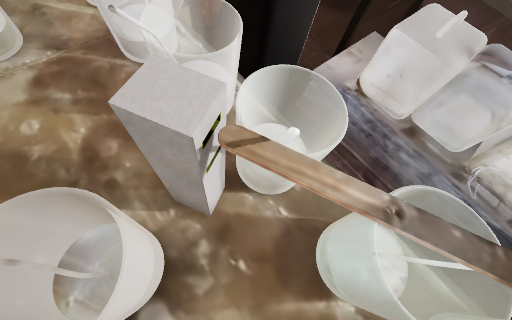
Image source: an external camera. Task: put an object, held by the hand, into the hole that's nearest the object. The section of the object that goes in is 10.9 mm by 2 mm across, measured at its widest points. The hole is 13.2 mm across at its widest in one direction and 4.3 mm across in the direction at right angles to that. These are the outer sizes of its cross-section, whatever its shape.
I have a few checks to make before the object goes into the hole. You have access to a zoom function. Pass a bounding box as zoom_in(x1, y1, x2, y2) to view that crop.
zoom_in(170, 70, 320, 220)
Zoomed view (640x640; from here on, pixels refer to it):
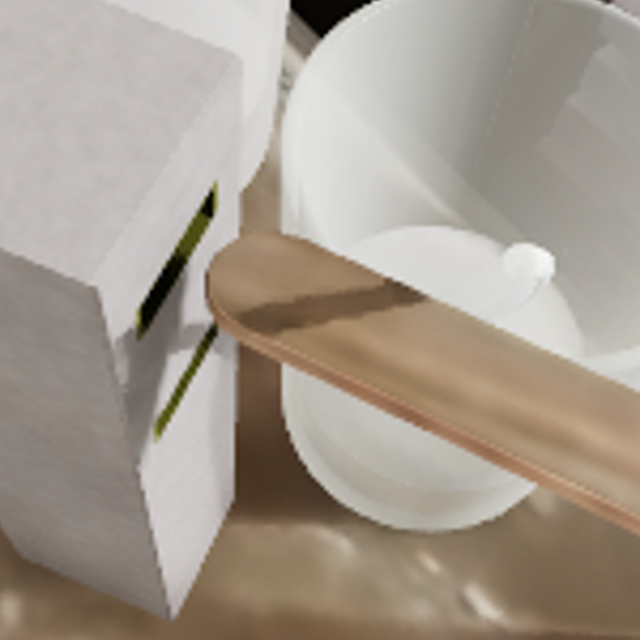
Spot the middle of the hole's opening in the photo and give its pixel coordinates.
x=178, y=259
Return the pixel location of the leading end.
x=213, y=260
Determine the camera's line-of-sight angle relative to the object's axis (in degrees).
70.6°
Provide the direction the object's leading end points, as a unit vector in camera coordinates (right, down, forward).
[-0.89, -0.43, 0.14]
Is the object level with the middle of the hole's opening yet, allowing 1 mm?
No
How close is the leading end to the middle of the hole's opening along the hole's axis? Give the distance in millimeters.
3.3 mm
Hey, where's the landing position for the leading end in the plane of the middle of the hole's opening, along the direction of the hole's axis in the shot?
x=175, y=244
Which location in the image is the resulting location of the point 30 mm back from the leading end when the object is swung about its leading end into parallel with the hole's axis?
x=567, y=406
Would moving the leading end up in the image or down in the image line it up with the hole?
Down
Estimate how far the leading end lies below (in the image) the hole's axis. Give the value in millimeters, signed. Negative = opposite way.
-1.0
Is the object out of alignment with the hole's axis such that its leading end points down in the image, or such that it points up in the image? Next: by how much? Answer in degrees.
Up, 2.8°
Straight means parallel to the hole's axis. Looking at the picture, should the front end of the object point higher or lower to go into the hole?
lower
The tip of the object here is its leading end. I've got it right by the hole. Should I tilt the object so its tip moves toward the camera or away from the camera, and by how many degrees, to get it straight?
Tip toward the camera, 5.4°
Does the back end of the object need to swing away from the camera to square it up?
Yes
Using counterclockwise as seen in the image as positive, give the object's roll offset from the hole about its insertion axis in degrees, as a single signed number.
-7.8
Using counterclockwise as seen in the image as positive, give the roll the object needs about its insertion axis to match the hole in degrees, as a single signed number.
7.8
